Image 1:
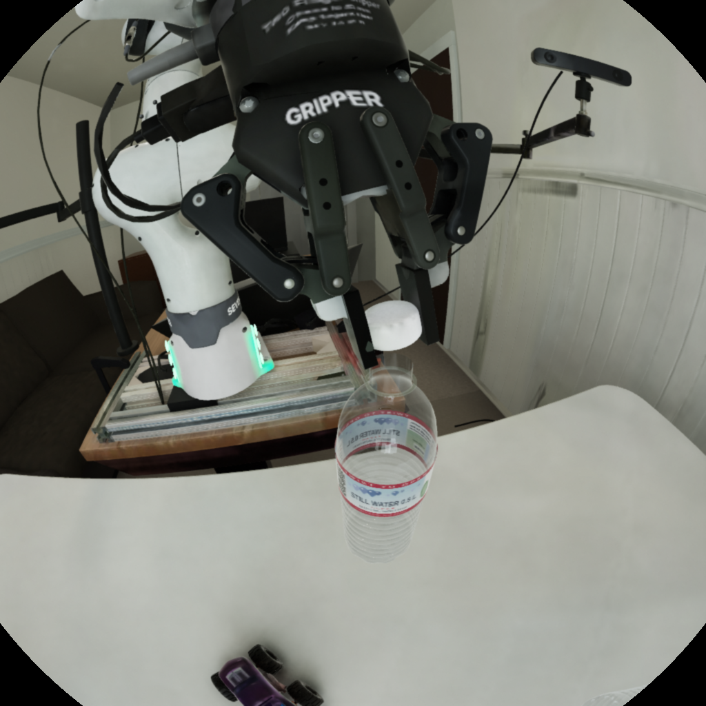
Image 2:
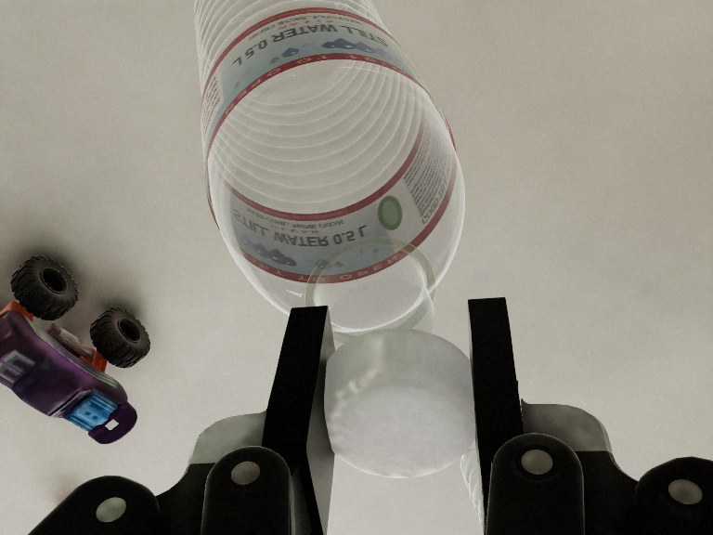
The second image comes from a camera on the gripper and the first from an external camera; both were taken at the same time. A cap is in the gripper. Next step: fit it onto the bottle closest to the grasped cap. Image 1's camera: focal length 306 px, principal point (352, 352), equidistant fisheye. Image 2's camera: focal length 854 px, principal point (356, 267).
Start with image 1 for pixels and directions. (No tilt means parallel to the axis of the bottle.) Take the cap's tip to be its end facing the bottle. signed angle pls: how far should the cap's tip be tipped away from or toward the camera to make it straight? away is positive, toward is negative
-6.7°
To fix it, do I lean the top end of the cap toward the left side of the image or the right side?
Right side
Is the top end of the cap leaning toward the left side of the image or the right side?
Left side
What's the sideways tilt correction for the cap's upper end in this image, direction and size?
Right, 11.0°
